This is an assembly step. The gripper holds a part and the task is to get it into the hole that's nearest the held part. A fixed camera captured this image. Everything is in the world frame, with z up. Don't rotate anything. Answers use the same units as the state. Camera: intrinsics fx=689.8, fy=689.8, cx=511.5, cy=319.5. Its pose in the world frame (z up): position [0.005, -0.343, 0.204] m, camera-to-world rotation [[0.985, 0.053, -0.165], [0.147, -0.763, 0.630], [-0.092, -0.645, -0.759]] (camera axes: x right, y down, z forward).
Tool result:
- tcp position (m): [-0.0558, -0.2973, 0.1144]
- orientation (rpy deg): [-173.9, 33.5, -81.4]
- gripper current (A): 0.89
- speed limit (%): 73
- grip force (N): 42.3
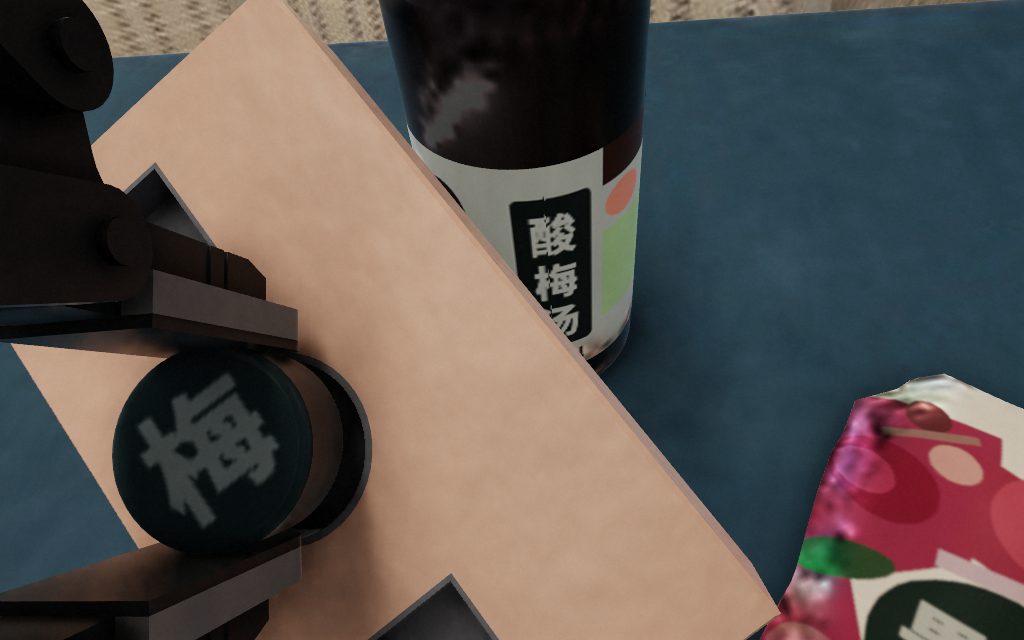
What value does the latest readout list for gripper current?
0.89 A
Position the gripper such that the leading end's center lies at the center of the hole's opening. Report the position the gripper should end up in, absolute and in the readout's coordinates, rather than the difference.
[-0.0539, -0.2954, 0.1092]
